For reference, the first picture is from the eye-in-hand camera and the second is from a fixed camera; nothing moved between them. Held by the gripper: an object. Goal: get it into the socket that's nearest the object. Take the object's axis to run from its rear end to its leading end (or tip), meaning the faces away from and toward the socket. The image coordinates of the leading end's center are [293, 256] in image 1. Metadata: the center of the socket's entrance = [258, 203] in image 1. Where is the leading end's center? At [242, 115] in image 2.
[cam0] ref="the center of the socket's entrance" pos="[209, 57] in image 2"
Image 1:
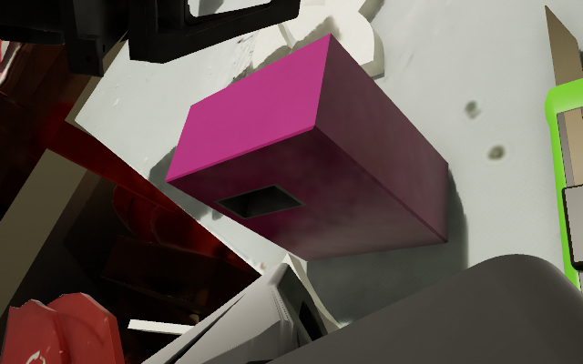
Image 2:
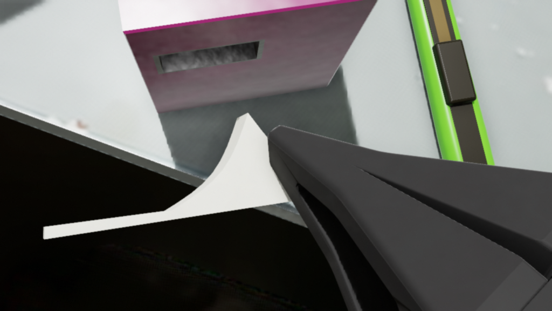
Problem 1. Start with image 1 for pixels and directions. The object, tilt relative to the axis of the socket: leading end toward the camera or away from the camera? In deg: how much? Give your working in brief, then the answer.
Leading end at [293, 256]
10 mm back along its center line: [290, 288]
If it were straight, that would be at [288, 287]
The difference has a component of 1.0 px away from the camera
At about 0.93 px/mm, that's 1.0 / 0.93 = 1.1 mm
Its rear end leans asin(1.1 / 10) = 6° that way, so its leading end points toward the camera
=> Toward, 6°

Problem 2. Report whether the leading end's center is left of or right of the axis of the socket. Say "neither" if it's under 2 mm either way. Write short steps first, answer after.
Leading end at [293, 256], socket at [258, 203]
Gap along the axis ≈ 13.7 mm
Pushed straight in, it lands at [300, 216]
Its miss has a component of 44.2 px right
Scale that way ≈ 3.11 px/mm
Offset = 44.2 / 3.11 = 14.2 mm
=> Right

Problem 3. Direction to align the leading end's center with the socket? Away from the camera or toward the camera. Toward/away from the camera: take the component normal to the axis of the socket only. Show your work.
Image 1: leading end at [293, 256], socket at [258, 203]
Image 2: leading end at [242, 115], socket at [209, 57]
Let g be the gap along the axis, d the offset away from image 1's camera, and s the offset to the right in image 1
s ≈ 14.2 mm
In image 1 it looks 13.8 mm out along the axis: 0.91 g + 0.42 d - 0.02 s = 13.8
In image 2 it looks 6.2 mm across the axis (right is positive): -0.76 d + 0.65 s = 6.2
Solving: g = 13.6 mm, d = 4.0 mm
=> Toward

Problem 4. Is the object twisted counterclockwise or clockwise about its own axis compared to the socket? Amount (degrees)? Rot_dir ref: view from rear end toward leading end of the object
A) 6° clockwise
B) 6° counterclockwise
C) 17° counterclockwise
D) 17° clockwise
D

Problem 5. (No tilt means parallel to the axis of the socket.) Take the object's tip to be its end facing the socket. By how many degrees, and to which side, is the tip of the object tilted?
3° to the left

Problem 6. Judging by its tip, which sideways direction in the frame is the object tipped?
Left

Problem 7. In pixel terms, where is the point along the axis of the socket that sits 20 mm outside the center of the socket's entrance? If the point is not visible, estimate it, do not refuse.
[244, 262]

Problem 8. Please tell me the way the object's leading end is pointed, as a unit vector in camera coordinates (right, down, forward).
[0.12, -0.92, 0.38]

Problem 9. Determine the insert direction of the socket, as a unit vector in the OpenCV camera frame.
[0.16, -0.86, 0.48]

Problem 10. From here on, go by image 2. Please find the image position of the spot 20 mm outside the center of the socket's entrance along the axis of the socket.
[223, 130]

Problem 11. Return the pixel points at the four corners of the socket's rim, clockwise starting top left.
[158, 56], [259, 41], [256, 58], [163, 72]

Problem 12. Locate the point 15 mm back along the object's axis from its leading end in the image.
[249, 167]

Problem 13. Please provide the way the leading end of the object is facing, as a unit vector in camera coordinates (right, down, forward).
[-0.14, -0.99, 0.05]

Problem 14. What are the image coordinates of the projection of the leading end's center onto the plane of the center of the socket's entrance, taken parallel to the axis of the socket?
[234, 69]

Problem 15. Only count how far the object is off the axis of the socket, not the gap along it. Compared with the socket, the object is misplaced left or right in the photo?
Right

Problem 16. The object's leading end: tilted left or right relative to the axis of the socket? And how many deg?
Right, 3°

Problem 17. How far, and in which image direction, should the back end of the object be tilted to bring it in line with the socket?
3° to the right
